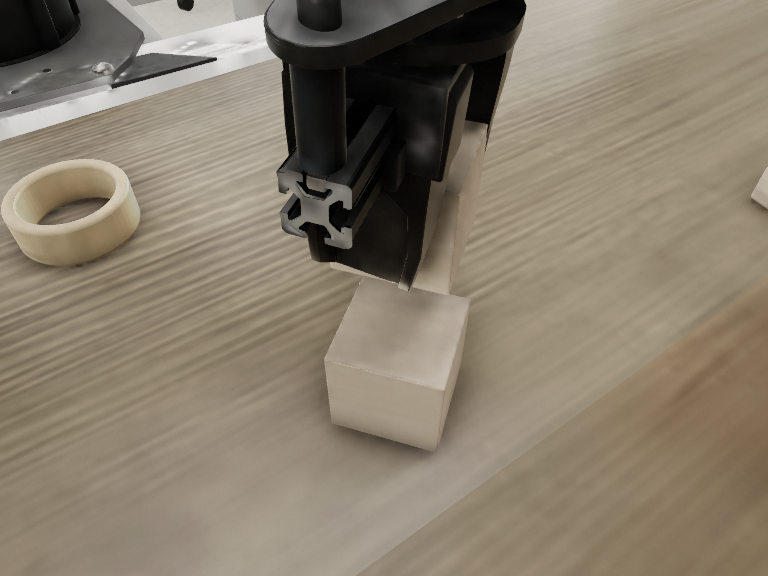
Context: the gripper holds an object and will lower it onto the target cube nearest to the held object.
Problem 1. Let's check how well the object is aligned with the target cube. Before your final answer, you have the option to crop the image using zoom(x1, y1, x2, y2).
zoom(170, 160, 510, 500)
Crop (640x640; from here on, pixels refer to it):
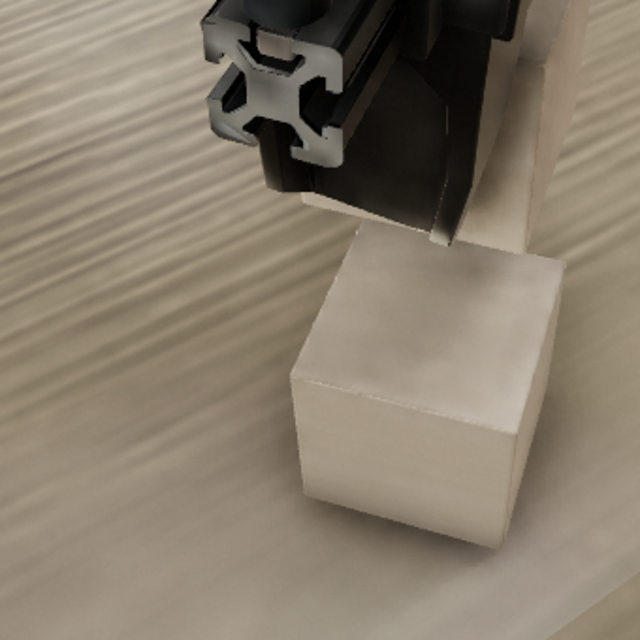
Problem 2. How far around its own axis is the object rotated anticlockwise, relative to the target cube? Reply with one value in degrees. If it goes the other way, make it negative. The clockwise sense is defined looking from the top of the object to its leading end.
-1
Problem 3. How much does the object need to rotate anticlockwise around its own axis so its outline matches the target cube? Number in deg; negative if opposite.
1
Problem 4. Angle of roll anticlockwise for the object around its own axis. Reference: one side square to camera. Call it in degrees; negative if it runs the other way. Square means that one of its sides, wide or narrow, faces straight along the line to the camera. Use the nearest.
-15
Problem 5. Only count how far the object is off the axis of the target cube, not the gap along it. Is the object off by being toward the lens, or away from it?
Away from the lens, 17.3 mm.
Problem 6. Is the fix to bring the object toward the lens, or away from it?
Toward the lens, 17.3 mm.
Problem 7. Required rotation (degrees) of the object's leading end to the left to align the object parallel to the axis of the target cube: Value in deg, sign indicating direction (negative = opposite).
0
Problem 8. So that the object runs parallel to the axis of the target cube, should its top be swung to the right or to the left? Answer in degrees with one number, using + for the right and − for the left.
0
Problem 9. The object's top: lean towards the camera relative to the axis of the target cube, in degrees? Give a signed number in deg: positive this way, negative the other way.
0
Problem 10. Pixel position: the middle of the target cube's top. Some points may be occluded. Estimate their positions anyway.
(434, 315)
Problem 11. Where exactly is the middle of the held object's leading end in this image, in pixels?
(444, 155)
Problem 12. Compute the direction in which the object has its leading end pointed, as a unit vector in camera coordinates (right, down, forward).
[0.00, 0.69, 0.72]
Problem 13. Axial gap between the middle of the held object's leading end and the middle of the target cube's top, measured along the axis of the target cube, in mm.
11.5 mm
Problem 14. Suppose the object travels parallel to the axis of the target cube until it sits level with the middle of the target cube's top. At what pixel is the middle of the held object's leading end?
(441, 217)
